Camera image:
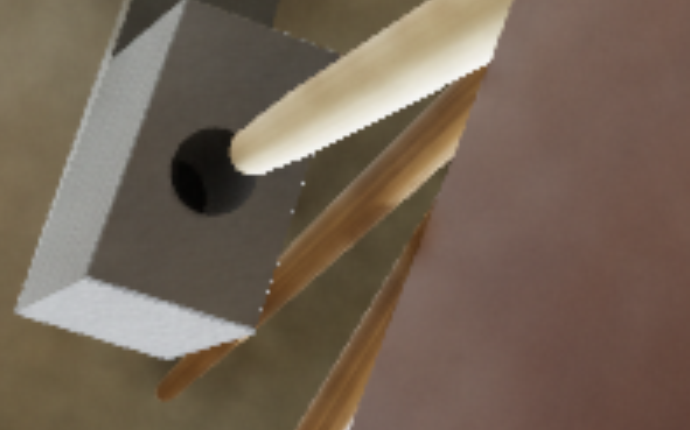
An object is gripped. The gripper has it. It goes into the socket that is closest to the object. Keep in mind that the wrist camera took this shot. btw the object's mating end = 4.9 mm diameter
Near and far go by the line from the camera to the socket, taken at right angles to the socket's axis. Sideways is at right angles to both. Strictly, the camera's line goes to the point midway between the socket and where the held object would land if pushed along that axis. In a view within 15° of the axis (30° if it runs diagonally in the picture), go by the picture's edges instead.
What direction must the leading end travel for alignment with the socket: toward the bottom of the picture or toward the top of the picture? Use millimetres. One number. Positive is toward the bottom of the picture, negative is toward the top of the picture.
-0.1
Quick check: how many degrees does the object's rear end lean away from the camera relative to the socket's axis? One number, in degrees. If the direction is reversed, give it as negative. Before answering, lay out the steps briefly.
If it were straight, the object would be seen about 18° from end-on
It's seen about 17° from end-on
Its rear end leans 18 - 17 = 1° nearer to the camera, so its leading end points further from the camera
Answer: -1
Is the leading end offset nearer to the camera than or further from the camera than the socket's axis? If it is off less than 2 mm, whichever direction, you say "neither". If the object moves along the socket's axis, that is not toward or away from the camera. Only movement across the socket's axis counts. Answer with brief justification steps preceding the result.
Leading end at [250, 153], socket at [214, 171]
Gap along the axis ≈ 20.7 mm
Pushed straight in, it lands at [184, 189]
Its miss has a component of 35.1 px nearer to the camera
Scale that way ≈ 11.12 px/mm
Offset = 35.1 / 11.12 = 3.2 mm
Answer: Nearer
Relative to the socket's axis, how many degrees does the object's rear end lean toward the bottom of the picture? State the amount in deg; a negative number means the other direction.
-1
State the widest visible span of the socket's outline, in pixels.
89
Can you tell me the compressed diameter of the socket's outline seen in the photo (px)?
86
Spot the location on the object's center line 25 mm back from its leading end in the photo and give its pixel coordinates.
[343, 98]
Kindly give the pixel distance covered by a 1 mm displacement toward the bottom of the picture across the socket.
10.9
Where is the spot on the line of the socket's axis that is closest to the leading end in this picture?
[282, 133]
